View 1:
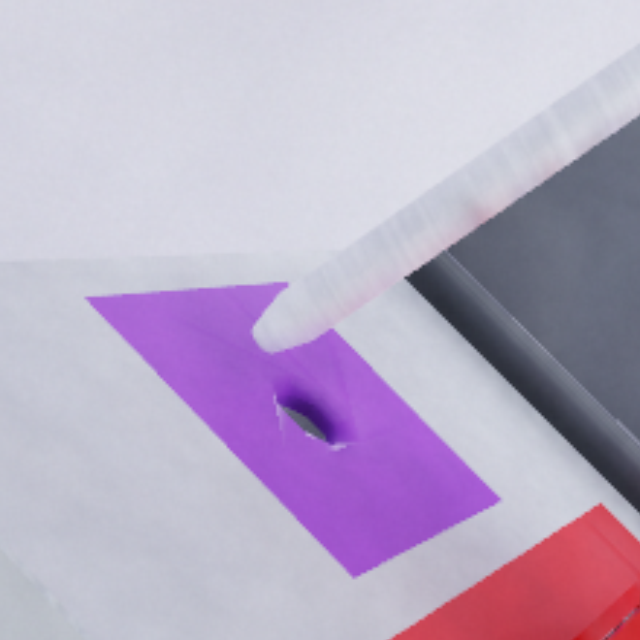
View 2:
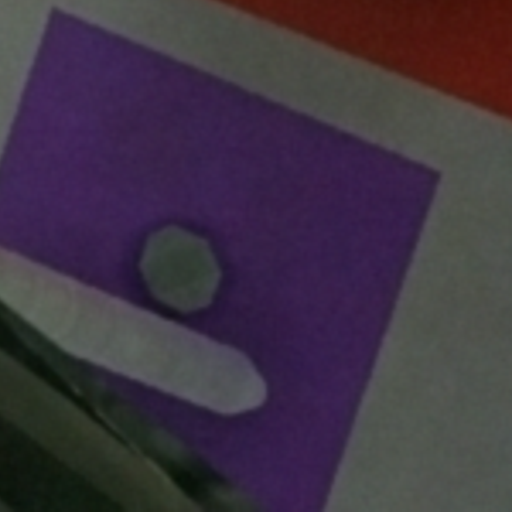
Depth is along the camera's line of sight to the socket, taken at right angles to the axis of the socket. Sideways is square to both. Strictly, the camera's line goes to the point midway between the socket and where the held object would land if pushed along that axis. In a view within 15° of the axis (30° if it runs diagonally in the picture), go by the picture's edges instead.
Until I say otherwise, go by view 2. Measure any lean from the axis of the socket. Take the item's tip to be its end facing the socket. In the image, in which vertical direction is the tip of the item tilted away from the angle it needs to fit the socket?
Down
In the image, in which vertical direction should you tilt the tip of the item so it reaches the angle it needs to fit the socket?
Up
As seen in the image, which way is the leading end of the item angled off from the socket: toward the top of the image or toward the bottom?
bottom
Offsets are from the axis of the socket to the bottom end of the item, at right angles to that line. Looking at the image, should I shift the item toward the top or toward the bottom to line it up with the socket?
Shift it toward the top of the image.
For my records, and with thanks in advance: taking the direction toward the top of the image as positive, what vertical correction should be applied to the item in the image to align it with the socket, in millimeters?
+11 mm
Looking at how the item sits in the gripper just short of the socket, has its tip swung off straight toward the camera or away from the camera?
Its tip has swung 2.8° toward the camera.
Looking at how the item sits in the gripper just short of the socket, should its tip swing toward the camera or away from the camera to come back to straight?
Its tip should swing 2.8° away from the camera.
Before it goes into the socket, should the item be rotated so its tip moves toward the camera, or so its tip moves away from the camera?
It should be rotated so its tip moves away from the camera.
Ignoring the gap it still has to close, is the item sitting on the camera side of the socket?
Yes
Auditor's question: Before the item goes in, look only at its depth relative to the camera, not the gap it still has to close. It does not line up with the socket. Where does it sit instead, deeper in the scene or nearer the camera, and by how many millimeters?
Nearer the camera, 3 mm
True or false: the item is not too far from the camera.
True
